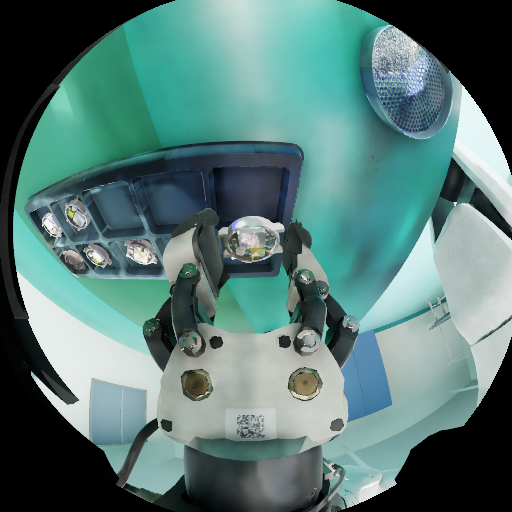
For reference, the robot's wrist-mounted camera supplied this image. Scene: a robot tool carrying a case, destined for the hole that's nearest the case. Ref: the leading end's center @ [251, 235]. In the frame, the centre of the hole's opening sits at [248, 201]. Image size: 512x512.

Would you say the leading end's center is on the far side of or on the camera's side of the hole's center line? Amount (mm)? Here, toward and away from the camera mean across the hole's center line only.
far side, 4.9 mm

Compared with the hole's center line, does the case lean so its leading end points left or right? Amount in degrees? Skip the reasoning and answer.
0°
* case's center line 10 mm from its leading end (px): [252, 245]
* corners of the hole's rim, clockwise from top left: [208, 167], [290, 167], [280, 229], [215, 231]
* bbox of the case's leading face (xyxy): [225, 214, 277, 252]
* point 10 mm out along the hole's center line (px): [249, 208]
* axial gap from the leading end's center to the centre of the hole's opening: 36.9 mm
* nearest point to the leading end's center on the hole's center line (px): [251, 230]
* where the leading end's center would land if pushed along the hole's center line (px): [249, 206]
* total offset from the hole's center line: 4.9 mm
